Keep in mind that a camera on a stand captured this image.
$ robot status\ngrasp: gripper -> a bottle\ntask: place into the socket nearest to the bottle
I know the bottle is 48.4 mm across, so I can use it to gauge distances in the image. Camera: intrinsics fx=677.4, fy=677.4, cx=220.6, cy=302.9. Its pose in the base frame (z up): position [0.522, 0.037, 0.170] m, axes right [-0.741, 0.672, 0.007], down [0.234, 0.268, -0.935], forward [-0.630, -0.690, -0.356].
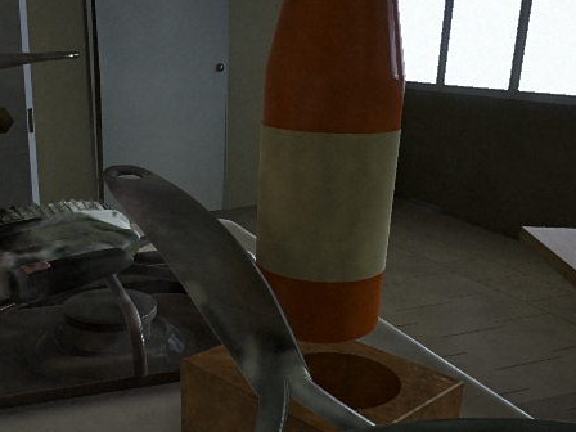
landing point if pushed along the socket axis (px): (311, 376)
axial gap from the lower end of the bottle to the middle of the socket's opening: 23.7 mm
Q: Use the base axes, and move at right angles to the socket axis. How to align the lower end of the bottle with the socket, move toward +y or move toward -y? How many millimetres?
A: +y, 8.3 mm
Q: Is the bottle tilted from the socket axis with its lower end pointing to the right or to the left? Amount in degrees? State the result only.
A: left, 0.9 deg
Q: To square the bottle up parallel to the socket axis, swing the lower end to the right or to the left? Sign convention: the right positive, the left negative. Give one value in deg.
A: +0.9
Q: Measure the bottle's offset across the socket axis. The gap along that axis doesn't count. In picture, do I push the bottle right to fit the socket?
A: Yes
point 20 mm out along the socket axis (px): (340, 332)
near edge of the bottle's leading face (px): (311, 345)
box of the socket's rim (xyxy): [275, 352, 401, 409]
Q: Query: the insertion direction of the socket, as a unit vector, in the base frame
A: [0.00, 0.00, -1.00]
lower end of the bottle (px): (314, 321)
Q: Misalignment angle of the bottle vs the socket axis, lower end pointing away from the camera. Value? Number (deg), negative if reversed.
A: +0.4
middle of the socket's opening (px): (337, 378)
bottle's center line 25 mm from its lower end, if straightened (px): (318, 260)
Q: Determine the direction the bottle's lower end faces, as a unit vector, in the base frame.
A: [0.00, -0.02, -1.00]
